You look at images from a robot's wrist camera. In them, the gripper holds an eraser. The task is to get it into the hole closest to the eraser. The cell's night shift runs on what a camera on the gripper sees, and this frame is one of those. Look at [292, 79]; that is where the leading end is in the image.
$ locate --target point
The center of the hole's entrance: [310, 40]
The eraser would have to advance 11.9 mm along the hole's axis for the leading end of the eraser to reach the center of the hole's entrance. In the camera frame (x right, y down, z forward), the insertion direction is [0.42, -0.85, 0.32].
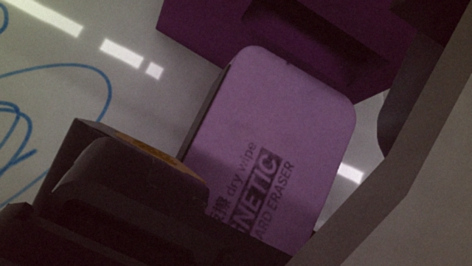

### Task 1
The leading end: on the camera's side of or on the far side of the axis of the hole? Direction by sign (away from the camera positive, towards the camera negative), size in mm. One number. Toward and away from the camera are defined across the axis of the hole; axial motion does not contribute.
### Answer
+10.4
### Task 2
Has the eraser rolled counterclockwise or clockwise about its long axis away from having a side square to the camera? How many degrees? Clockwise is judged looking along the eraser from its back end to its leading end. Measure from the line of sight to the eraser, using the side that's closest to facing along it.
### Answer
clockwise, 16°
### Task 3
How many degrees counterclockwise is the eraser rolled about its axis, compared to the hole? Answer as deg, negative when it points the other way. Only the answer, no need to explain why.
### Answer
-1
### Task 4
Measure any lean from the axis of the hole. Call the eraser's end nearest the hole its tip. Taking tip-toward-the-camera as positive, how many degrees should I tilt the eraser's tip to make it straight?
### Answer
-5 degrees
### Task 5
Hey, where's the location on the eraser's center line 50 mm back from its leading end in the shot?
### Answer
[236, 200]
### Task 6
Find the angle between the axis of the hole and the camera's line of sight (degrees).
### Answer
56°
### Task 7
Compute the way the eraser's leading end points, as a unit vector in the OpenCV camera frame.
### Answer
[0.42, -0.88, 0.25]
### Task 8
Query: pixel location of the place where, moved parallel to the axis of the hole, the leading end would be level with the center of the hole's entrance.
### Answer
[303, 54]
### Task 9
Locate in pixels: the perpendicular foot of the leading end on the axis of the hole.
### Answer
[298, 66]
